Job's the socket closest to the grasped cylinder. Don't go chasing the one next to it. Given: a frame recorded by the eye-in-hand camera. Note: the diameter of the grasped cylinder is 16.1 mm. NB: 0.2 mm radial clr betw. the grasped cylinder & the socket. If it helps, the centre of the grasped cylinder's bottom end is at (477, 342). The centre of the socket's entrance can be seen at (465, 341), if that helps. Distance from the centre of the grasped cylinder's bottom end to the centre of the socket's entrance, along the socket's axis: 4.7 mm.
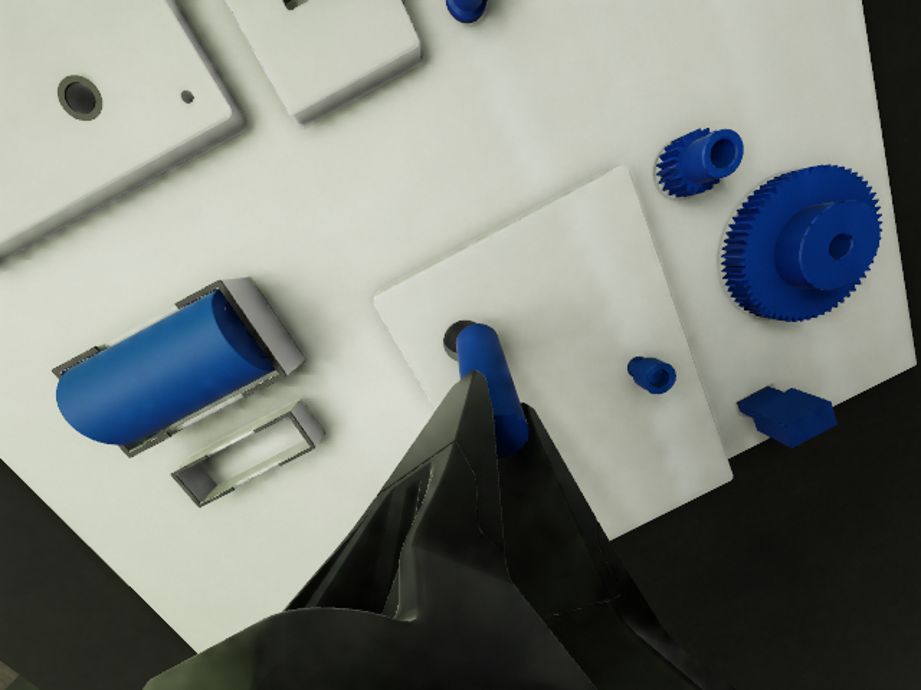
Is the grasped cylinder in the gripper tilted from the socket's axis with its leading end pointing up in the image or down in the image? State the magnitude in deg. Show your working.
Leading end at (477, 342)
30 mm back along its center line: (488, 391)
If it were straight, that would be at (491, 365)
The difference has a component of 27.2 px down in the image
At about 3.19 px/mm, that's 27.2 / 3.19 = 8.5 mm
Its back end leans asin(8.5 / 30) = 16° that way, so its leading end points up in the image
=> 16 degrees up
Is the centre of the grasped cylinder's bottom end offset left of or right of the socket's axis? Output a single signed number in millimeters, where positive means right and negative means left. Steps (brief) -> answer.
Leading end at (477, 342), socket at (465, 341)
Gap along the axis ≈ 4.7 mm
Pushed straight in, it lands at (475, 339)
Its miss has a component of 10.4 px right
Scale that way ≈ 2.56 px/mm
Offset = 10.4 / 2.56 = 4.1 mm
=> 4.1
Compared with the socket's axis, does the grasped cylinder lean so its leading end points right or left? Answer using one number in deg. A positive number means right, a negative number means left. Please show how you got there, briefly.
Leading end at (477, 342)
30 mm back along its center line: (488, 391)
If it were straight, that would be at (491, 365)
The difference has a component of 2.1 px left
At about 3.33 px/mm, that's 2.1 / 3.33 = 0.6 mm
Its back end leans asin(0.6 / 30) = 1° that way, so its leading end points right
=> 1
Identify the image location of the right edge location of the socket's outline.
(486, 341)
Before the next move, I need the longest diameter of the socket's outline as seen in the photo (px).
43
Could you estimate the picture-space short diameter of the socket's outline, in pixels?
41
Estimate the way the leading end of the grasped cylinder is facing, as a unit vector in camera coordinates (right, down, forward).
[-0.07, -0.50, 0.86]
